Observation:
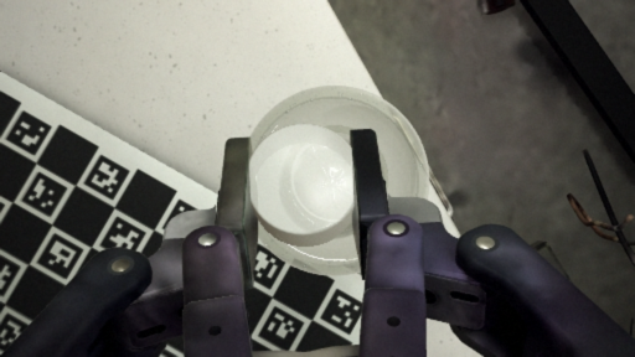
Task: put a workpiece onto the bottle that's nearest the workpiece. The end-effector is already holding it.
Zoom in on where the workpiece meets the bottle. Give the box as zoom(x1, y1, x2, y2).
zoom(170, 0, 480, 310)
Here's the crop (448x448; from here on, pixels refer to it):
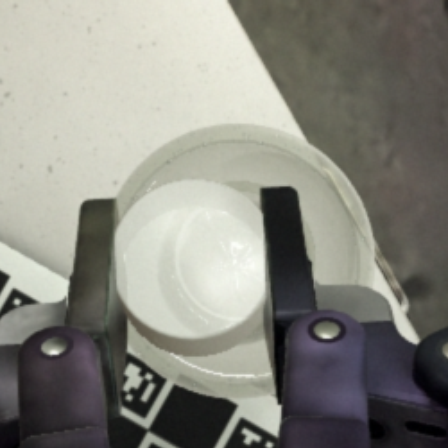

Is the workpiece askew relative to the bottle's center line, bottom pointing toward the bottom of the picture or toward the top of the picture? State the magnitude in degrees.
down, 13.9°

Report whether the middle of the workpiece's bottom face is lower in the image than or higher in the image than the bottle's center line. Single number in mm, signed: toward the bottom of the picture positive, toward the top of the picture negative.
4.7

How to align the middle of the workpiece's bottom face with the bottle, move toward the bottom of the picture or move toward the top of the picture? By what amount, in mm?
up, 4.7 mm

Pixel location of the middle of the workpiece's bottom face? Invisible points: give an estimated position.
(195, 280)

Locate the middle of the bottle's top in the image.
(238, 257)

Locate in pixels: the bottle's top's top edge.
(238, 180)

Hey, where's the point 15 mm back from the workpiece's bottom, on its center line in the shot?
(193, 260)

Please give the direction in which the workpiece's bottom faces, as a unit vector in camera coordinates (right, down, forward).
[0.02, 0.26, 0.97]

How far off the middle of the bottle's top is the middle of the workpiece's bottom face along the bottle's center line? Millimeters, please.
Hard to tell from nearly end-on: about 9 to 33 mm. A look from the side would help.

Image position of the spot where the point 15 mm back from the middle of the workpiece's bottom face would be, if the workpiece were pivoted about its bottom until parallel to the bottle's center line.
(193, 280)

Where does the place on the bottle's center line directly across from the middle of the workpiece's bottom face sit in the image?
(239, 255)

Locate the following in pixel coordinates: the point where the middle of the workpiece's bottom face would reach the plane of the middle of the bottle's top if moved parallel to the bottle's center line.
(199, 279)
